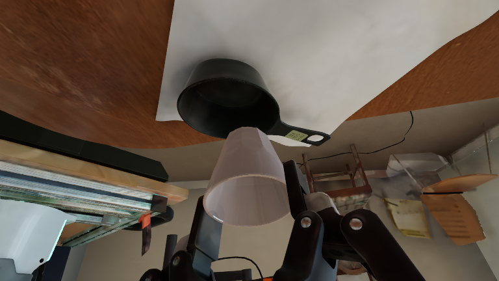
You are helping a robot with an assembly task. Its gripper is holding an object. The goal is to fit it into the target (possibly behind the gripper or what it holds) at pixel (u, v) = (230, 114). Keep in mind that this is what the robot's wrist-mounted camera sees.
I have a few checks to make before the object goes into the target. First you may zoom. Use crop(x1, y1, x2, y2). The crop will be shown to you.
crop(160, 10, 380, 230)
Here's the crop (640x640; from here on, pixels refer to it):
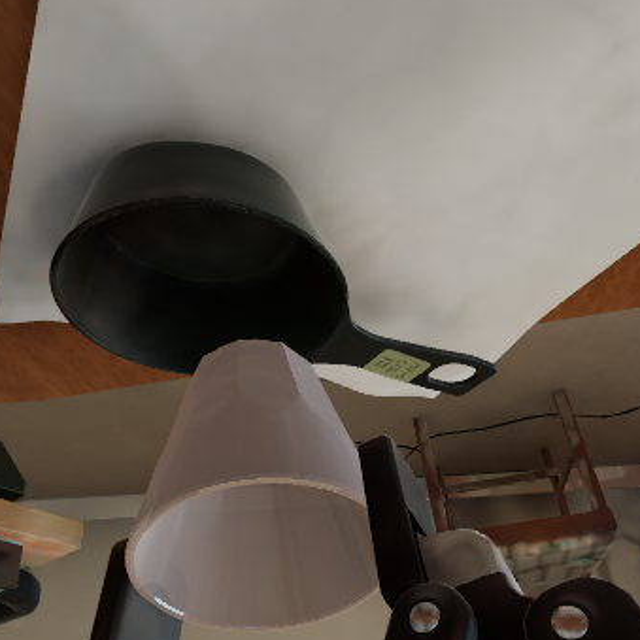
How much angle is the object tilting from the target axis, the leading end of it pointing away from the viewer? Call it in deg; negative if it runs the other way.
16.4
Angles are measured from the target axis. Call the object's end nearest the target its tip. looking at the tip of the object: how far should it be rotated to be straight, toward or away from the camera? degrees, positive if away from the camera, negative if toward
-16.4°
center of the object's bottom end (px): [252, 386]
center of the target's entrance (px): [204, 304]
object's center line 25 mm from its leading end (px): [256, 452]
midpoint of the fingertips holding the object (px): [262, 500]
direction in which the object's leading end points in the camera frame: [-0.05, -0.66, 0.75]
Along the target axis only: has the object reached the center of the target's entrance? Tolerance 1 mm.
no
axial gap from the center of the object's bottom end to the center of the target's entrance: 30.7 mm
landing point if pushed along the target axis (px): [248, 300]
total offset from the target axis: 13.4 mm
